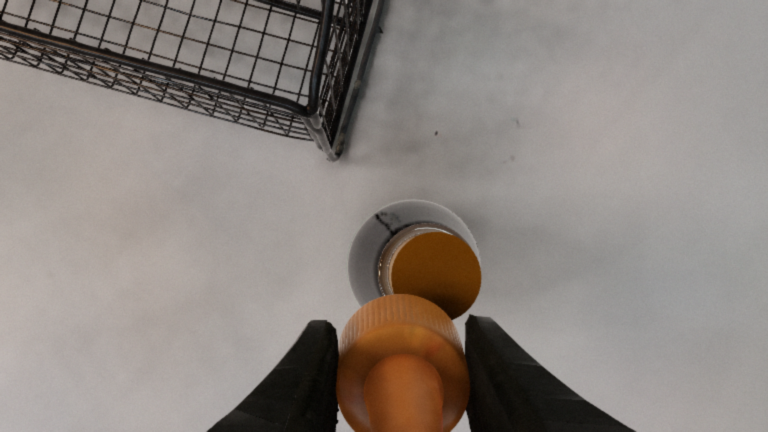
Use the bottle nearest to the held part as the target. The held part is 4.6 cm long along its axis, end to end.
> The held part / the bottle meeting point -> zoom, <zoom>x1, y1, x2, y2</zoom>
<zoom>200, 62, 570, 432</zoom>
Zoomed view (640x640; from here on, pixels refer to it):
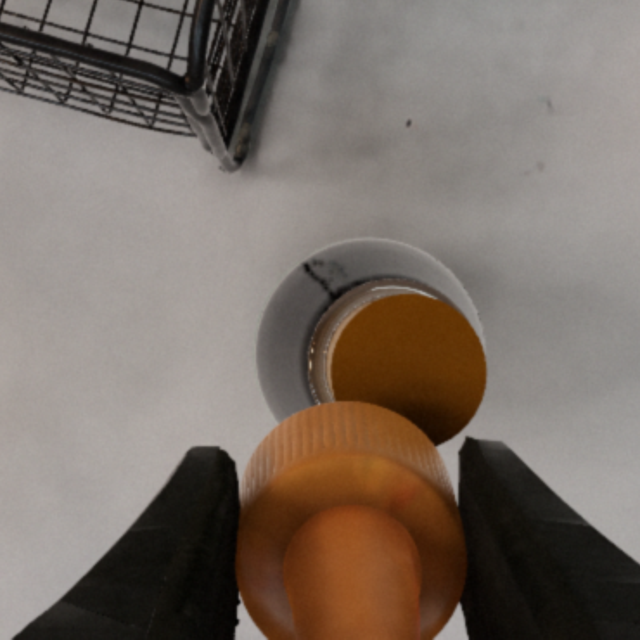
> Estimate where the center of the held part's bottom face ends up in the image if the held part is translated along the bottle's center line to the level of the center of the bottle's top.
[341, 489]
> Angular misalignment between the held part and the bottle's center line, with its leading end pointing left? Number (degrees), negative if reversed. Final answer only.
-1
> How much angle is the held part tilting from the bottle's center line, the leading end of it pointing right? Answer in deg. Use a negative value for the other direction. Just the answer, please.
1
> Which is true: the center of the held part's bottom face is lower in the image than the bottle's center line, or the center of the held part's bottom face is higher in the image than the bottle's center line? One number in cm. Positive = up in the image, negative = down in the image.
-1.85
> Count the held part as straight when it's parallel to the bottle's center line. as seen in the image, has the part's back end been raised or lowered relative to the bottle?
it's been lowered.
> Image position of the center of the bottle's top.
[408, 372]
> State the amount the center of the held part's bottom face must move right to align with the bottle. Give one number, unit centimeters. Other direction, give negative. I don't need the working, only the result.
1.08
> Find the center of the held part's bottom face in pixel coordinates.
[345, 502]
